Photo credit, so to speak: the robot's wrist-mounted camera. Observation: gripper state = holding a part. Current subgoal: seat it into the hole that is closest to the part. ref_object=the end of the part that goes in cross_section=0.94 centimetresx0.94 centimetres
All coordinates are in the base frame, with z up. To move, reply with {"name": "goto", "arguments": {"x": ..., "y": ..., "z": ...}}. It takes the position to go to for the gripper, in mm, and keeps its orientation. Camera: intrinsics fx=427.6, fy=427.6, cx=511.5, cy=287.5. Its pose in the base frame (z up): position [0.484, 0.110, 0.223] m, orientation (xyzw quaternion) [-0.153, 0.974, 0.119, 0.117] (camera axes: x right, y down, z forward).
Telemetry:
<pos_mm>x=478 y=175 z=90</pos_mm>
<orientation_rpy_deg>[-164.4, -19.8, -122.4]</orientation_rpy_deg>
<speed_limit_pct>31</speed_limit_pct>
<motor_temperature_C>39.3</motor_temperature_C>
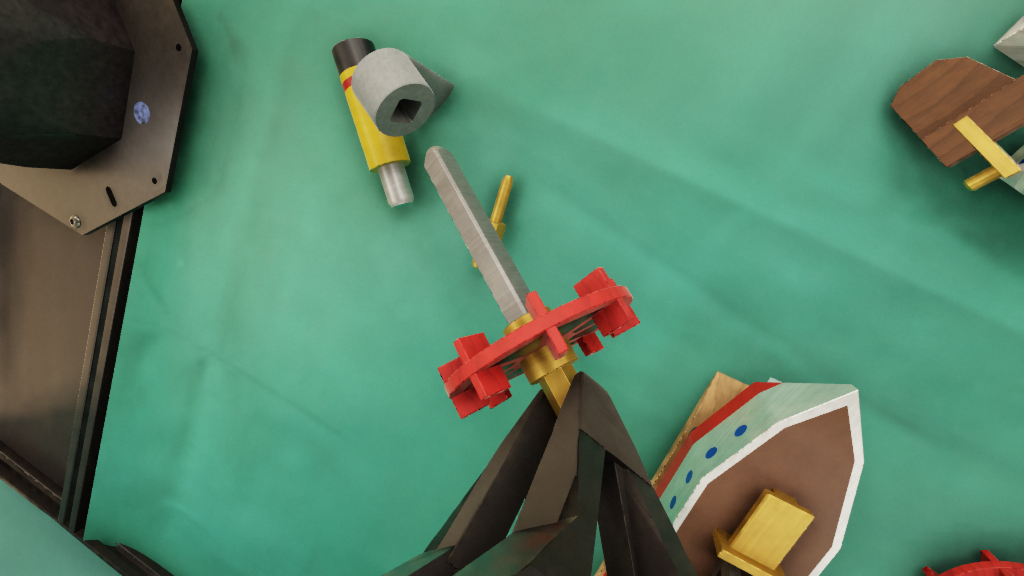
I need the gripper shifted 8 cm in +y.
{"name": "goto", "arguments": {"x": 478, "y": 255, "z": 90}}
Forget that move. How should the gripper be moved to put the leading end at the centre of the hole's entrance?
{"name": "goto", "arguments": {"x": 497, "y": 163, "z": 83}}
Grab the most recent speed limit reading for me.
31%
